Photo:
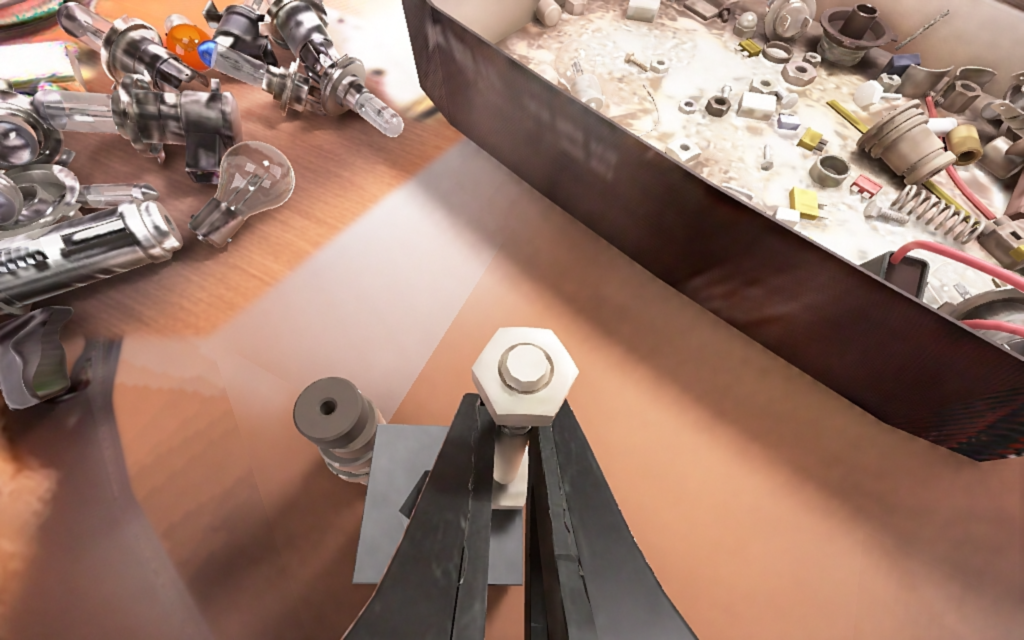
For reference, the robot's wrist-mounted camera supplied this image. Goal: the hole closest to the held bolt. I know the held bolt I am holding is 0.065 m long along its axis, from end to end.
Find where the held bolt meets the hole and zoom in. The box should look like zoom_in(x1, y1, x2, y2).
zoom_in(260, 290, 600, 630)
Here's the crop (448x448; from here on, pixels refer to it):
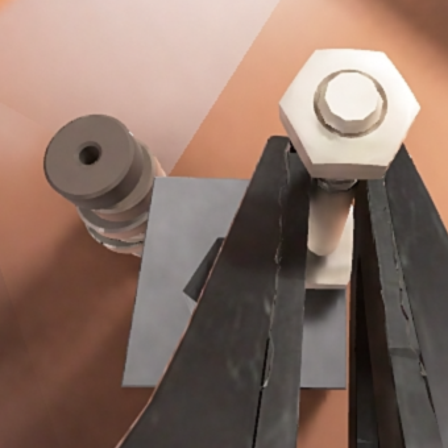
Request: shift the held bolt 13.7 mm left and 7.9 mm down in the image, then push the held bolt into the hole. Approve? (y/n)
Yes. It's already straight, so go ahead.
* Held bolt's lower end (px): (321, 245)
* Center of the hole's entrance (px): (242, 292)
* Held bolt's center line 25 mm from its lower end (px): (328, 210)
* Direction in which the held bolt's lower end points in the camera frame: [-0.06, 0.49, 0.87]
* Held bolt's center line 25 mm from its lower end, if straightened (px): (327, 211)
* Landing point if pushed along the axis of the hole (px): (321, 246)
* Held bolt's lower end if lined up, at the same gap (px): (242, 292)
